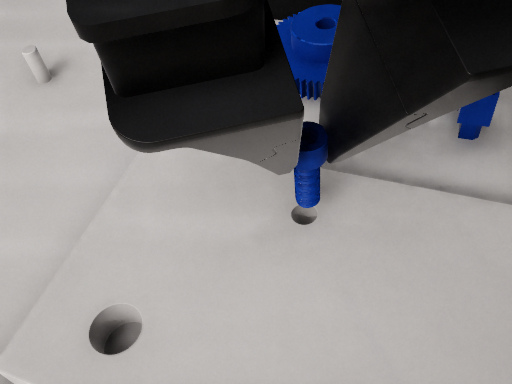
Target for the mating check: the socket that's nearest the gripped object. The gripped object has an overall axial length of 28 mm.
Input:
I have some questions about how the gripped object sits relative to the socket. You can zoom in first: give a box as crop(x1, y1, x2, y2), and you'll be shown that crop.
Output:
crop(190, 90, 370, 270)
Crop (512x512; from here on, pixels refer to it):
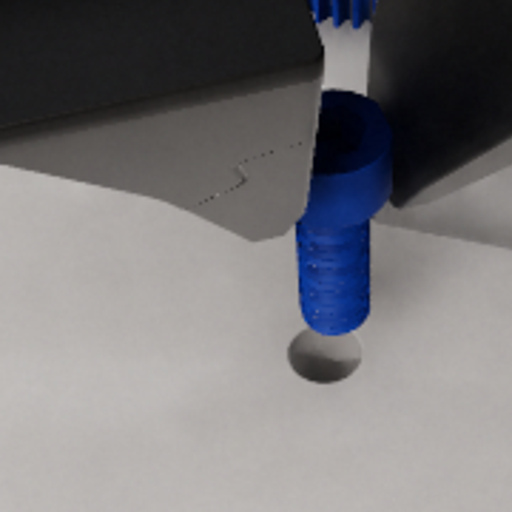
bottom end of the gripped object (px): (334, 307)
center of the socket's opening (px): (325, 352)
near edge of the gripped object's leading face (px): (336, 335)
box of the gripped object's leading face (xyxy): [299, 280, 370, 335]
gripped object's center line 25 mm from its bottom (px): (330, 153)
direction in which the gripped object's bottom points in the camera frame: [0.09, 0.64, 0.77]
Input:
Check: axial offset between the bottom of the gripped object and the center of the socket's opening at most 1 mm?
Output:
no
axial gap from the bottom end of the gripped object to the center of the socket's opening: 13.9 mm
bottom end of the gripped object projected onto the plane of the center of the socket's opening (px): (338, 379)
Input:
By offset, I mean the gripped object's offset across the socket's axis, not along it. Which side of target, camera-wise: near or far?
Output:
Near.
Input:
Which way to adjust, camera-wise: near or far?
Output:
Far.
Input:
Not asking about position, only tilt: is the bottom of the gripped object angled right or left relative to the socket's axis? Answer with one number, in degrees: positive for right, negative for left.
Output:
-1.1
